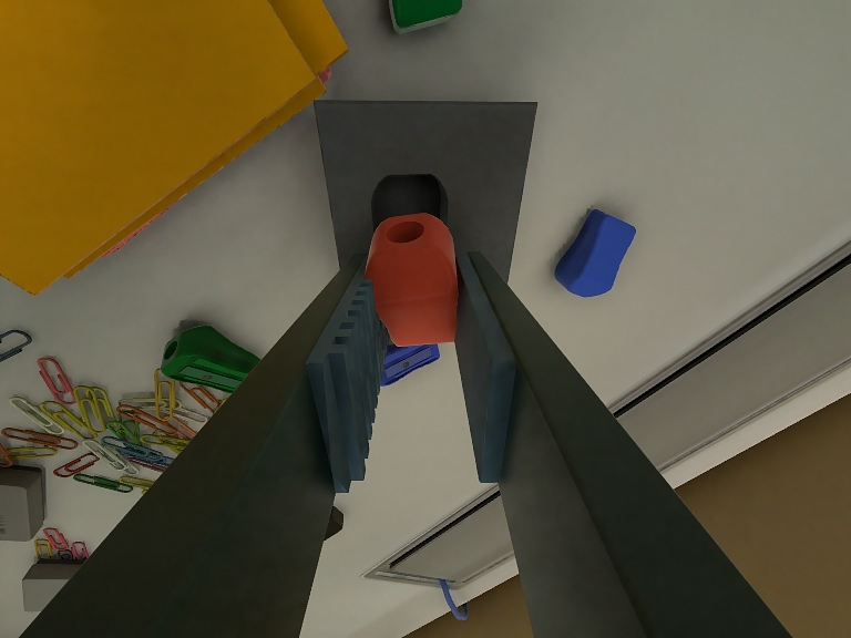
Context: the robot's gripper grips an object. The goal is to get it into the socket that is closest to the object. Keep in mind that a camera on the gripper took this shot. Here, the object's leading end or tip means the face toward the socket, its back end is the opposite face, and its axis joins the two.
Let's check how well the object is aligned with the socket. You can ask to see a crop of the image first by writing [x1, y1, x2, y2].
[220, 80, 540, 400]
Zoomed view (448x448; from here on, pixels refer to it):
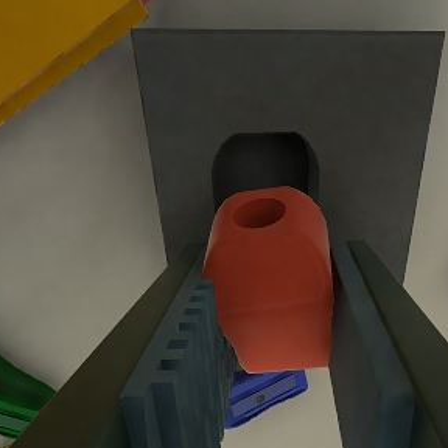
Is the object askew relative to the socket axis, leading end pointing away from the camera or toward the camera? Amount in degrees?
10.9° toward
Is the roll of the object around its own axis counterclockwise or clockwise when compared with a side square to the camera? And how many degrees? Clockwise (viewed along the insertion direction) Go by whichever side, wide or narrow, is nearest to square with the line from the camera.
10.7° counterclockwise
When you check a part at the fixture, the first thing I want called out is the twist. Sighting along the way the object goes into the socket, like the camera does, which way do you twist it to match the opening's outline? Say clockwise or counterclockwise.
clockwise
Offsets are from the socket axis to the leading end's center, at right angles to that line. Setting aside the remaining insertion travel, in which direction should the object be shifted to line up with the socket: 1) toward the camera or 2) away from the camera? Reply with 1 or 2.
1
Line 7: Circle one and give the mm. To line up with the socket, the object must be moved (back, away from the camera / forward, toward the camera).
Forward, toward the camera, 2.9 mm
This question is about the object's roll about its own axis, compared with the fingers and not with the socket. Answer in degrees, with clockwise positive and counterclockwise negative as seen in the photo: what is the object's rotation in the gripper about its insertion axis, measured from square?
-7.9°
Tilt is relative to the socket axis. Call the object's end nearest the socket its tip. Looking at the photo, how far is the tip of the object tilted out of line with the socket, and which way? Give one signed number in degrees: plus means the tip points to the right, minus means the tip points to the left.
12.5°
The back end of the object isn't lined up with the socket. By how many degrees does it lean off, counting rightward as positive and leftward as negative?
-12.5°
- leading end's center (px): [279, 273]
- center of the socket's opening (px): [267, 226]
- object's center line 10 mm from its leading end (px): [277, 310]
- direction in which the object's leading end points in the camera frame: [0.01, -0.74, 0.68]
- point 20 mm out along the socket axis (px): [280, 265]
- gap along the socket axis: 17.0 mm
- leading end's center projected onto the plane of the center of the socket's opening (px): [268, 239]
